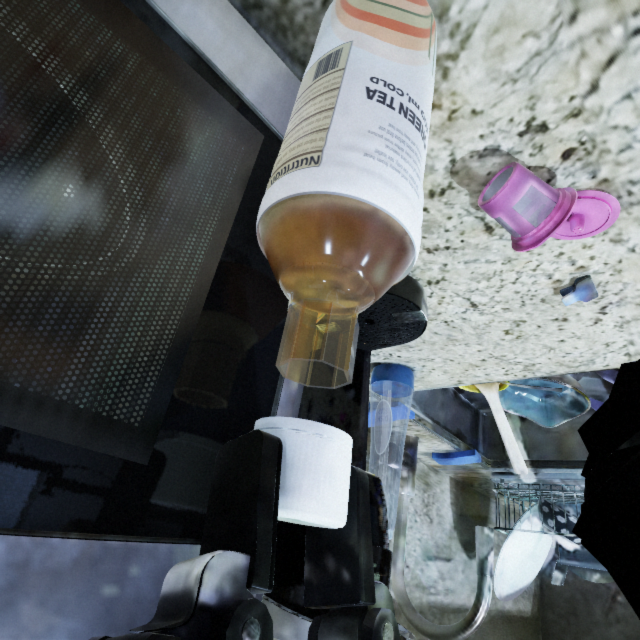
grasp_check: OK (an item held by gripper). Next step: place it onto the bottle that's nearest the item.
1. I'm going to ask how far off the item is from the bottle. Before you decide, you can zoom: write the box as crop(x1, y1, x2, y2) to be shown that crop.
crop(160, 320, 400, 560)
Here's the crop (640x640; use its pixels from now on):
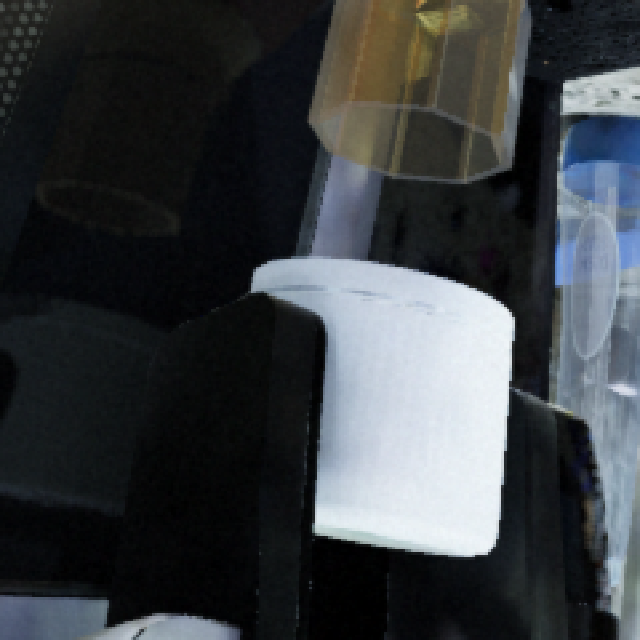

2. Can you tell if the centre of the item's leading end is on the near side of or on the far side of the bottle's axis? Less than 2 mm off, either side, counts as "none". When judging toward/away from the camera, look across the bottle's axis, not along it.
Far side

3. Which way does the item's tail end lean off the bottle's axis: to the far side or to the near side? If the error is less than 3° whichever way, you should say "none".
none
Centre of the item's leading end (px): (382, 299)
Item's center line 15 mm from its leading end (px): (358, 432)
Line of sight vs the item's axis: 75°
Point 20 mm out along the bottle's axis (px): (381, 305)
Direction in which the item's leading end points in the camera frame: [0.16, -0.86, 0.49]
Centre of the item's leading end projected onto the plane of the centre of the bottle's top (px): (409, 152)
